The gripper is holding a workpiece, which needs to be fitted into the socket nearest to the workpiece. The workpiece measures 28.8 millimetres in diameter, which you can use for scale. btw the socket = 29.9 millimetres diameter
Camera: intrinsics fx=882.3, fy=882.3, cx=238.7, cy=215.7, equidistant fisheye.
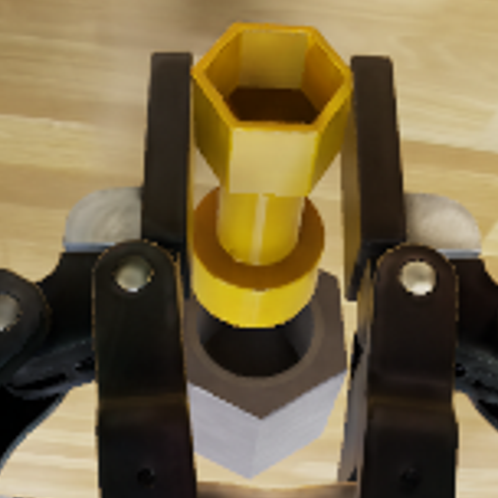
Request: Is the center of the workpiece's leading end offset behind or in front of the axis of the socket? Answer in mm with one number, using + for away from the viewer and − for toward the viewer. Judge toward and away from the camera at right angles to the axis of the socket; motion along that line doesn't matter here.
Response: 0

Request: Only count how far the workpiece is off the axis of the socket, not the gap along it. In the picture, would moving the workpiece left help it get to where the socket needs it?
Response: No

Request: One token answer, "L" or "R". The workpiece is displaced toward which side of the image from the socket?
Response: L

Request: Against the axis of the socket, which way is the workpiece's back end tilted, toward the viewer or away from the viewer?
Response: away
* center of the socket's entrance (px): (255, 323)
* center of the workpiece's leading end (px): (253, 272)
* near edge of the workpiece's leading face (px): (245, 328)
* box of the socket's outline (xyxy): [196, 272, 313, 378]
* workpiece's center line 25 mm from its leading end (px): (260, 209)
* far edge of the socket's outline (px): (262, 272)
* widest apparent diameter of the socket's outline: 118 px
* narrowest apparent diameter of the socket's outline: 106 px
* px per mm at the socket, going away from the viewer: 3.6
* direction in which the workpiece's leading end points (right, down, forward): [-0.04, 0.56, 0.83]
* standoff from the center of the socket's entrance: 28 mm
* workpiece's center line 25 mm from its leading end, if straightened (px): (260, 212)
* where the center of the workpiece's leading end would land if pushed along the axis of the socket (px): (246, 324)
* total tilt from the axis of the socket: 2°
